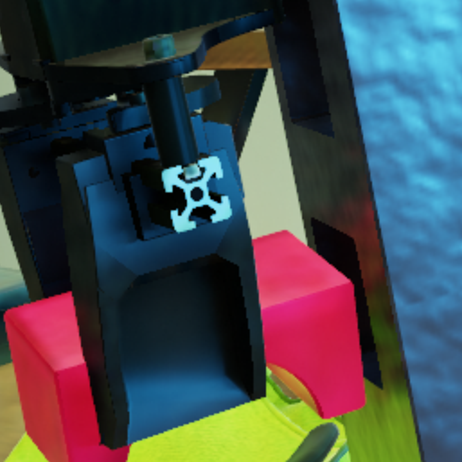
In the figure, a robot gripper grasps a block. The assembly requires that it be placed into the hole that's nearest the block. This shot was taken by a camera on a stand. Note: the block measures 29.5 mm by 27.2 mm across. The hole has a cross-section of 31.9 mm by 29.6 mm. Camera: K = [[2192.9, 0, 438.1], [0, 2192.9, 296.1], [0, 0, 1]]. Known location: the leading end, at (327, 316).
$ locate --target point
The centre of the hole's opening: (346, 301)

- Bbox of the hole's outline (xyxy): [310, 216, 384, 391]
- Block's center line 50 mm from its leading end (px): (84, 391)
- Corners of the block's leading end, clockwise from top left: (288, 226), (354, 280), (368, 407), (303, 349)
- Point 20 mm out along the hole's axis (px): (246, 326)
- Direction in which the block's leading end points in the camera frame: [0.88, -0.27, 0.39]
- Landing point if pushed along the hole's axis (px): (344, 311)
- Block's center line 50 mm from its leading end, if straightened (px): (74, 380)

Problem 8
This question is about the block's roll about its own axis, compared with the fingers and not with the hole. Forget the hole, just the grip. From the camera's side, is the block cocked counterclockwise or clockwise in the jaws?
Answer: clockwise

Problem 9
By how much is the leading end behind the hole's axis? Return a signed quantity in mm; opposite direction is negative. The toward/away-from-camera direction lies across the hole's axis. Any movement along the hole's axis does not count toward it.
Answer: 3.4

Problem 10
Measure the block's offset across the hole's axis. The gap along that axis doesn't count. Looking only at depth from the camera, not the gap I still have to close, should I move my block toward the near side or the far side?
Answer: Toward the near side.

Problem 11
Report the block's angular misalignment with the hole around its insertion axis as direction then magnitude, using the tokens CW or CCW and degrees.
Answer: CW 14

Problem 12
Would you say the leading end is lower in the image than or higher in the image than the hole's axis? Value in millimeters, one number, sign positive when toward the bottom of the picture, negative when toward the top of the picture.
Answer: 1.8

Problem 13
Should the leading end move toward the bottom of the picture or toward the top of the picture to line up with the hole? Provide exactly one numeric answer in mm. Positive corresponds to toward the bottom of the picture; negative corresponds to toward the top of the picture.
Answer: -1.8

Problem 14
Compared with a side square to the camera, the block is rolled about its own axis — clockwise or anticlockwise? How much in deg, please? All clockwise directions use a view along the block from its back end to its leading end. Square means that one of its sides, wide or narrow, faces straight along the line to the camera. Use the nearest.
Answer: Clockwise, 29°

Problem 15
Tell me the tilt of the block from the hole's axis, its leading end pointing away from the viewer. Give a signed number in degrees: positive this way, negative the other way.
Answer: 7

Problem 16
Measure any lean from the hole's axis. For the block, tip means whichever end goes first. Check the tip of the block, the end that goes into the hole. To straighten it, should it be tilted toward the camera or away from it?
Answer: Toward the camera

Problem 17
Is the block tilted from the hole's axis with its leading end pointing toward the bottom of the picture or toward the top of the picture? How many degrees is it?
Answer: Up, 3°

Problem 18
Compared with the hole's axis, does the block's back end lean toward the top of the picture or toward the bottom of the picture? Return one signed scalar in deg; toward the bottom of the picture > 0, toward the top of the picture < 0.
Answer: 3
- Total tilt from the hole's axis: 8°
